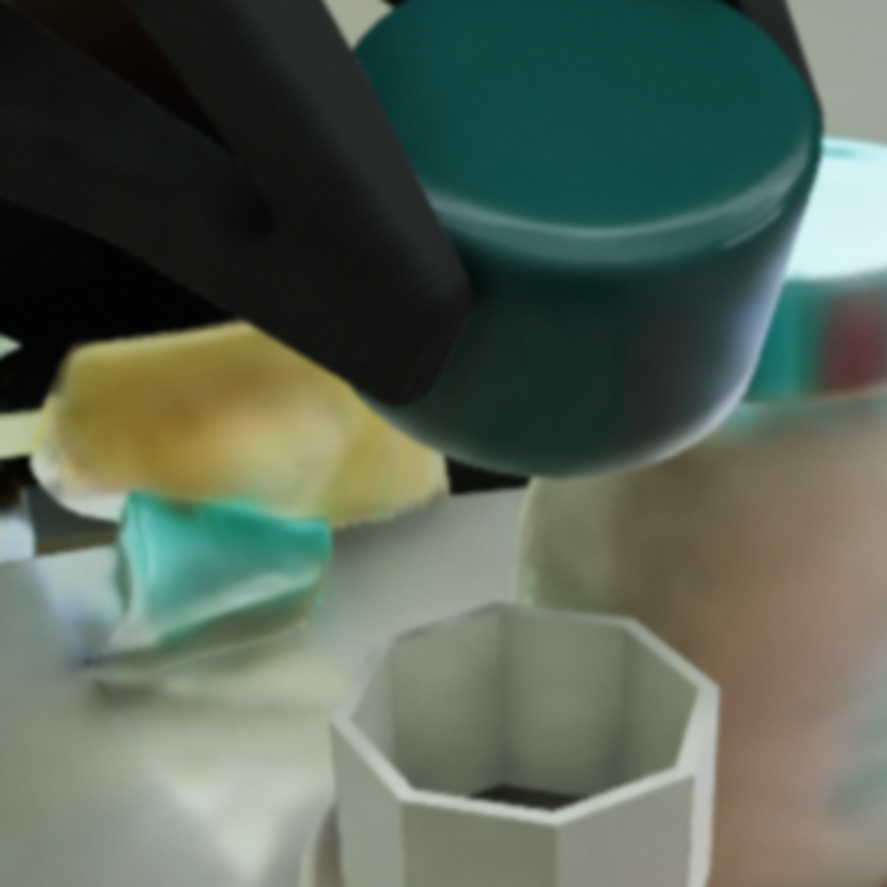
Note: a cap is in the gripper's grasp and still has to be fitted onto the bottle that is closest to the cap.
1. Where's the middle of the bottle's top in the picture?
[524, 703]
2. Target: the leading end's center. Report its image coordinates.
[538, 313]
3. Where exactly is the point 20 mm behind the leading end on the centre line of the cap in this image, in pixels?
[575, 118]
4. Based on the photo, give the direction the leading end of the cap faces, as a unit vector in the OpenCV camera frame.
[0.01, 0.60, 0.80]
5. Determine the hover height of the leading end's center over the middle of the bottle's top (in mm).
22.3 mm
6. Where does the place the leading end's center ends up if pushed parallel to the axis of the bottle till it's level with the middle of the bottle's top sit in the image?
[539, 546]
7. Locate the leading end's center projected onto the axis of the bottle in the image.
[522, 450]
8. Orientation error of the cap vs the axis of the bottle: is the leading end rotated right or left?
left
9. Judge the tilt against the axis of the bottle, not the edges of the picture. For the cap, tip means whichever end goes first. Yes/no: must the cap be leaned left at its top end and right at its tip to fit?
yes
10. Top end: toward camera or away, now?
toward
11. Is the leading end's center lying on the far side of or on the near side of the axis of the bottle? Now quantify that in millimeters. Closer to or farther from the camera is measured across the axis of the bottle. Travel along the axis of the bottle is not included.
far side, 23.9 mm
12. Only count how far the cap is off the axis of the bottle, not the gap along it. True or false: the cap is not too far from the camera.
False
